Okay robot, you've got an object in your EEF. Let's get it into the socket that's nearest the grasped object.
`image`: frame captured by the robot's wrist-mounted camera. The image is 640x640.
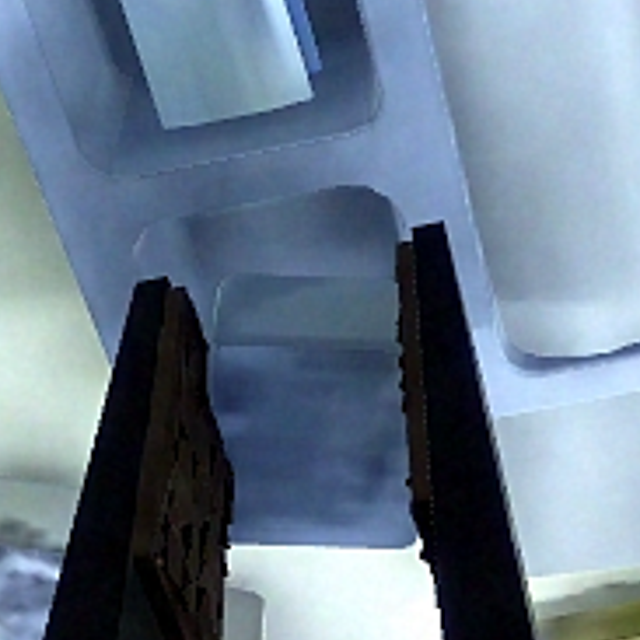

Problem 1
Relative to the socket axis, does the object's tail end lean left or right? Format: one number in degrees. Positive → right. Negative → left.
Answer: -1

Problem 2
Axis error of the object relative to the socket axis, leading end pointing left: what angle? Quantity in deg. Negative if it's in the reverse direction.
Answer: -1

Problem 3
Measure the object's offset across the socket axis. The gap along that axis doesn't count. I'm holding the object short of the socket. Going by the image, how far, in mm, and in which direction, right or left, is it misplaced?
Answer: 5 mm, right

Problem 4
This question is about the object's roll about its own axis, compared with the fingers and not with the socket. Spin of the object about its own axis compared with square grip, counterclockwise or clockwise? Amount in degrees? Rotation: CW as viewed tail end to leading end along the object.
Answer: 16 degrees clockwise

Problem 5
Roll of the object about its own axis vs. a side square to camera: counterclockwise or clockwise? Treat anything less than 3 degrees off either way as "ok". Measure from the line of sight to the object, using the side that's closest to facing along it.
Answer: ok

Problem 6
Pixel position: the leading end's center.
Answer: (322, 371)

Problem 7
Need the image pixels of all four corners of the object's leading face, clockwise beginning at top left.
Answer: (219, 266), (433, 275), (417, 469), (218, 462)

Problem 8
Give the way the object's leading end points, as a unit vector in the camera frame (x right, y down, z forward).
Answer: [-0.03, -0.49, 0.87]

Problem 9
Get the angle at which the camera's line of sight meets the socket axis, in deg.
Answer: 36

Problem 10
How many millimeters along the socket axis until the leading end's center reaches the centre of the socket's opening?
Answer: 14 mm

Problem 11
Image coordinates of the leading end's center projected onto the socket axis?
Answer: (283, 372)

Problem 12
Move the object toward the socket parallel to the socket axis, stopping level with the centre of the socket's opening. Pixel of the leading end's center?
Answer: (323, 310)
